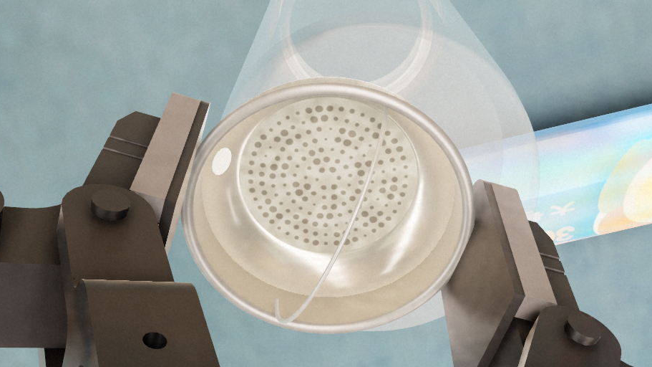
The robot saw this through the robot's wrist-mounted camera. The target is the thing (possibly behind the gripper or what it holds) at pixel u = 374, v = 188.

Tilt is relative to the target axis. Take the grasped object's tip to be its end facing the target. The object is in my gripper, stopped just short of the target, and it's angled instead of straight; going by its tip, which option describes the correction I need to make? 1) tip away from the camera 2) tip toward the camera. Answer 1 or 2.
1

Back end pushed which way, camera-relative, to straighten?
Toward the camera.

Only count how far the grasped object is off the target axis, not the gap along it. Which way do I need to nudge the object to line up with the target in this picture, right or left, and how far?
Right, 9 mm

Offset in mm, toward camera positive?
6 mm

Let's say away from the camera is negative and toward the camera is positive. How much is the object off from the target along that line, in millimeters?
+6 mm
